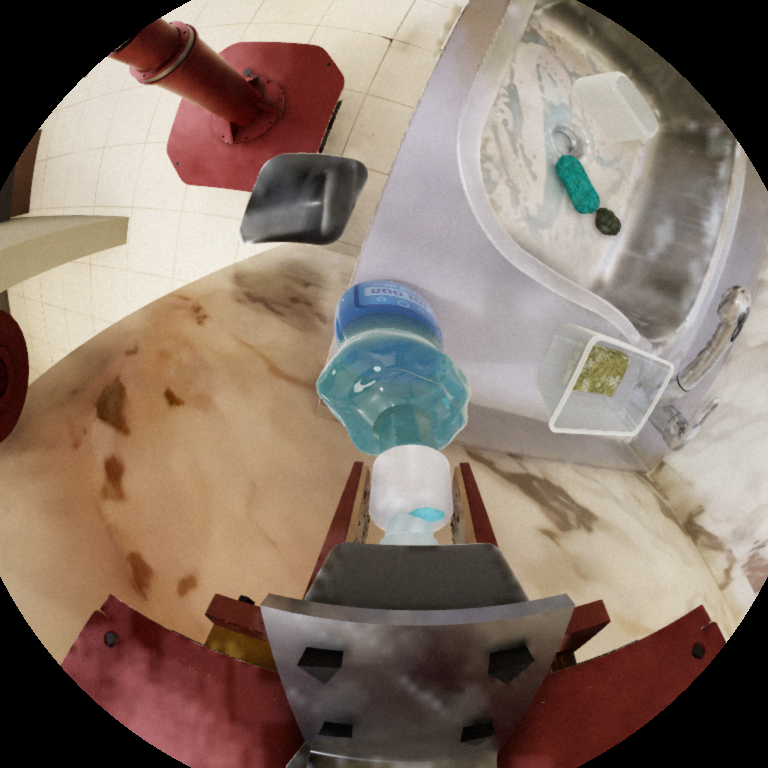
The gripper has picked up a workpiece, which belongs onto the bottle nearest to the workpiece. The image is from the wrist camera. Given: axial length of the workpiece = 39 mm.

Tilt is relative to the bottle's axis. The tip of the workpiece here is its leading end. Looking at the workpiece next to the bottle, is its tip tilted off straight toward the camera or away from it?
Its tip is tilted off toward the camera.
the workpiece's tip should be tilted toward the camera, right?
no
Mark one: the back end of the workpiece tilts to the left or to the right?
left
